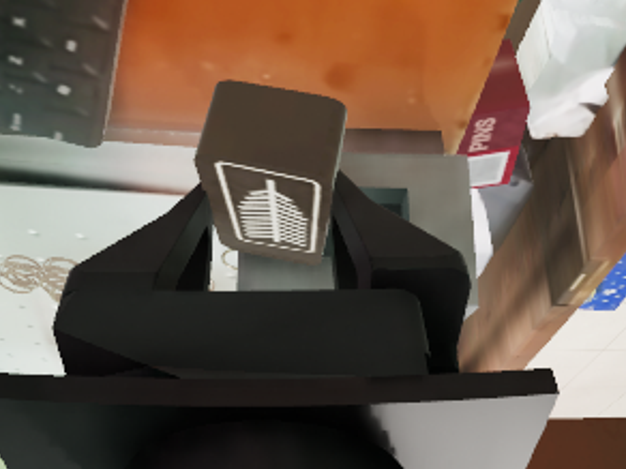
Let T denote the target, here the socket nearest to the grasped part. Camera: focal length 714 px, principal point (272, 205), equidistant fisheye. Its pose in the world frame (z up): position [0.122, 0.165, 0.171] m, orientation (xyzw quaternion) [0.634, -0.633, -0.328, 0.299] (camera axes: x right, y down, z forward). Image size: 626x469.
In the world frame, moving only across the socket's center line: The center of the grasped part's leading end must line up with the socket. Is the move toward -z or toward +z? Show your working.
Move to the right ≈ 26.3 mm, along [-0.02, -1.00, 0.07]
Move further from the camera ≈ 5.9 mm, along [0.27, -0.08, -0.96]
z: 26.3 × 0.07 + 5.9 × -0.96 = -3.8 mm
=> -z

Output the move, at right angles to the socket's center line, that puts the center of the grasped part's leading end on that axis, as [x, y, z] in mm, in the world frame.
[1.0, -26.7, -3.7]

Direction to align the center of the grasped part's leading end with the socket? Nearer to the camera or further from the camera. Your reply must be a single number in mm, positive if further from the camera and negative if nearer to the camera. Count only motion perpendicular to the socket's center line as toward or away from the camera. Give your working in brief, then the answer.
Leading end at (277, 228), socket at (354, 221)
Gap along the axis ≈ 1.8 mm
Pushed straight in, it lands at (277, 230)
Its miss has a component of 15.8 px nearer to the camera
Scale that way ≈ 2.69 px/mm
Offset = 15.8 / 2.69 = 5.9 mm
=> 5.9

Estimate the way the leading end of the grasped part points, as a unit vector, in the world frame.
[-0.96, -0.02, -0.27]

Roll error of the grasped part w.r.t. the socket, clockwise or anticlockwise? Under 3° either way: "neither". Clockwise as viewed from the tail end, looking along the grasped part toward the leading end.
clockwise

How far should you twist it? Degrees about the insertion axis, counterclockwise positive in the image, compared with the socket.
+11

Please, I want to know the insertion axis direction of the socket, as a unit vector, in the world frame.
[-0.96, 0.00, -0.28]

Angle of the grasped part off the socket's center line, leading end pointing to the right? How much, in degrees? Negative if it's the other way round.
1

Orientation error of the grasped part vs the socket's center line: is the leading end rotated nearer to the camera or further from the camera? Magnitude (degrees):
0°

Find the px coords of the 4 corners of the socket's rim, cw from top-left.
(298, 186), (407, 187), (410, 257), (297, 255)

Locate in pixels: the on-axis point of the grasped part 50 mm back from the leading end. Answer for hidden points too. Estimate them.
(271, 167)

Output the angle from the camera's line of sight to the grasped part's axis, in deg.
20°

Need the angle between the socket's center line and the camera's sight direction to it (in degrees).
21°

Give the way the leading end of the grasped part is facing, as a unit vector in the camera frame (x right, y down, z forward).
[0.04, 0.37, 0.93]

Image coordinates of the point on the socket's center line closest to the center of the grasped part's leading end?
(354, 219)

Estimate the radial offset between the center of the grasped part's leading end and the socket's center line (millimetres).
27.0 mm
